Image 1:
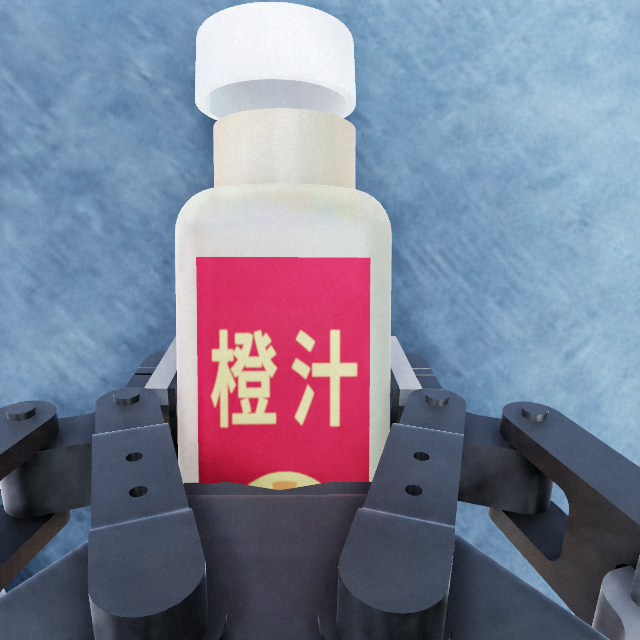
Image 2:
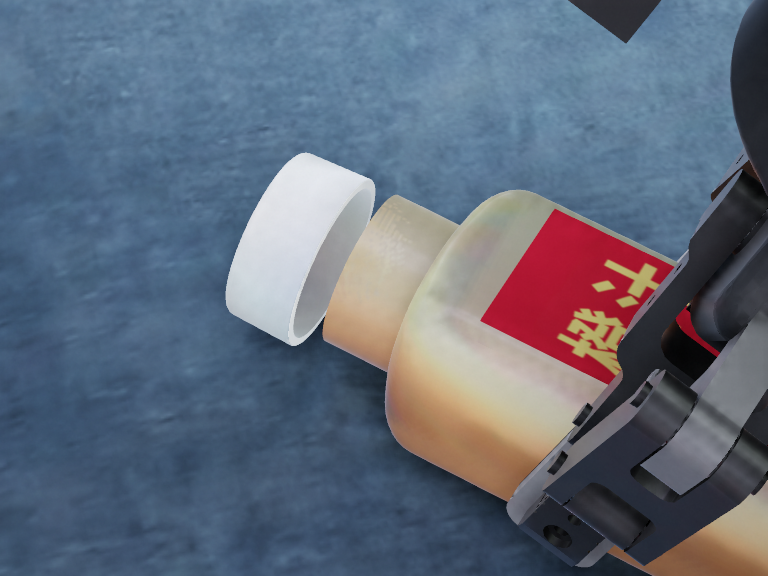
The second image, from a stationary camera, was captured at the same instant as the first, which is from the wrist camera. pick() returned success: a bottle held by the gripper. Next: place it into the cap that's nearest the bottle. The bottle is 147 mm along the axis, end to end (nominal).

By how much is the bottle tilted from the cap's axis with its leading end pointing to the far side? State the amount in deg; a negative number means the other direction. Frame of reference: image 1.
-0.8

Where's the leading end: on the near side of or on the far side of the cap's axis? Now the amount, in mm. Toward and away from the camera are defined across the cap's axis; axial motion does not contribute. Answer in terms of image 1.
near side, 0.3 mm

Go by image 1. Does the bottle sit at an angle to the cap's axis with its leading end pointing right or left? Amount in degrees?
right, 0.4°

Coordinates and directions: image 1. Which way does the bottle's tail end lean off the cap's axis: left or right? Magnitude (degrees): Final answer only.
left, 0.4°

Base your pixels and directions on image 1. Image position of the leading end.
x=285, y=131

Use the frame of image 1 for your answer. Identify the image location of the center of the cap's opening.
x=276, y=106

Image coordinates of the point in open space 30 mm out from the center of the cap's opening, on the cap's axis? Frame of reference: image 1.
x=277, y=228

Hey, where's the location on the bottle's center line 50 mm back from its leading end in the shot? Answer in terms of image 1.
x=285, y=331

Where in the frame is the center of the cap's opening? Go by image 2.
x=332, y=263

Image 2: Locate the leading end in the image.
x=362, y=268

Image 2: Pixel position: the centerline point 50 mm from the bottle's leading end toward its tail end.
x=570, y=371

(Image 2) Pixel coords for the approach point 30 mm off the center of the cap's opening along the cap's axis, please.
x=457, y=322

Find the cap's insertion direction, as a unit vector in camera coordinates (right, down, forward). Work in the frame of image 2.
[-0.88, -0.42, 0.19]

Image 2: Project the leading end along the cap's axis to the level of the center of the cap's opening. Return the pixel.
x=337, y=256

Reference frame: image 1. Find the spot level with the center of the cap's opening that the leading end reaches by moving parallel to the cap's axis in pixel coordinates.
x=284, y=106
